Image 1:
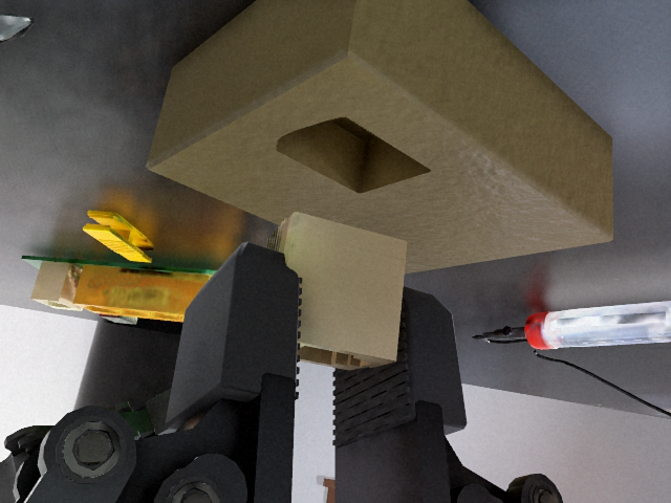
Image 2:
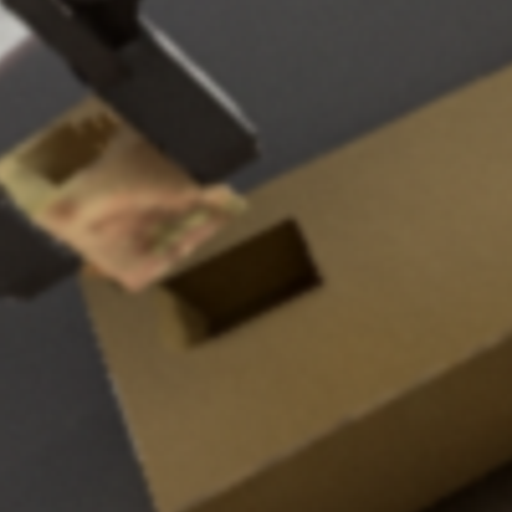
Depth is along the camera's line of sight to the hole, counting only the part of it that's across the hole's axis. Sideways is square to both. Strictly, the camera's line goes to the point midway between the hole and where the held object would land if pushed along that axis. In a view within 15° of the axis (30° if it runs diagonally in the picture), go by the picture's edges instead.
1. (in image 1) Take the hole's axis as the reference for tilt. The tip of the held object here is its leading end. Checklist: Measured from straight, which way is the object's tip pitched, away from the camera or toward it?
The tip is pitched 2° away from the camera.
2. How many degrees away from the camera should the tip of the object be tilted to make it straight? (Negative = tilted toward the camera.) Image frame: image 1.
-2°
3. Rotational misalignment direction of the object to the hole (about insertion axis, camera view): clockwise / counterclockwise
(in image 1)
counterclockwise
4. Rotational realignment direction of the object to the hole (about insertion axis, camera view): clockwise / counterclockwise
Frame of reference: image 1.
clockwise
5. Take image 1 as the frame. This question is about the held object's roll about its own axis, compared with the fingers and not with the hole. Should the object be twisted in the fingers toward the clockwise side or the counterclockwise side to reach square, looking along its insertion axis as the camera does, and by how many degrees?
the clockwise side, 9 degrees
